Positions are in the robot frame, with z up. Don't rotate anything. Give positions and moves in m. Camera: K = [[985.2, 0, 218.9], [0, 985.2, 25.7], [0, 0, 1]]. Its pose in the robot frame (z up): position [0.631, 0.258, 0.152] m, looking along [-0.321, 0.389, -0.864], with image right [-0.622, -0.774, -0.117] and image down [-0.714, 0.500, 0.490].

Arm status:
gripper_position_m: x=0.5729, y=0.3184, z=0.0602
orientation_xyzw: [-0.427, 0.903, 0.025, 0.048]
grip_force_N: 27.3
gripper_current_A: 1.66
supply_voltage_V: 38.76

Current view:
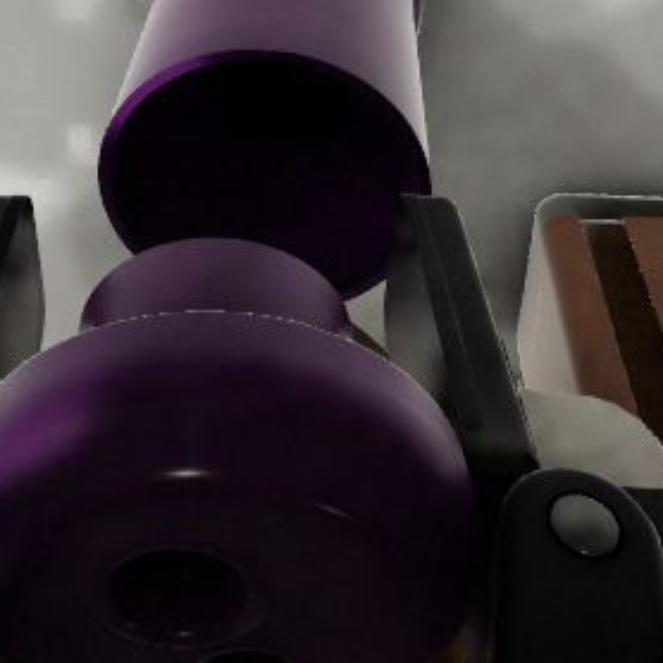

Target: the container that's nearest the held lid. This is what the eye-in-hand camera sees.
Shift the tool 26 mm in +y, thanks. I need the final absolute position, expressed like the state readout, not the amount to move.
x=0.5729, y=0.3444, z=0.0602

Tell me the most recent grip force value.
27.3 N
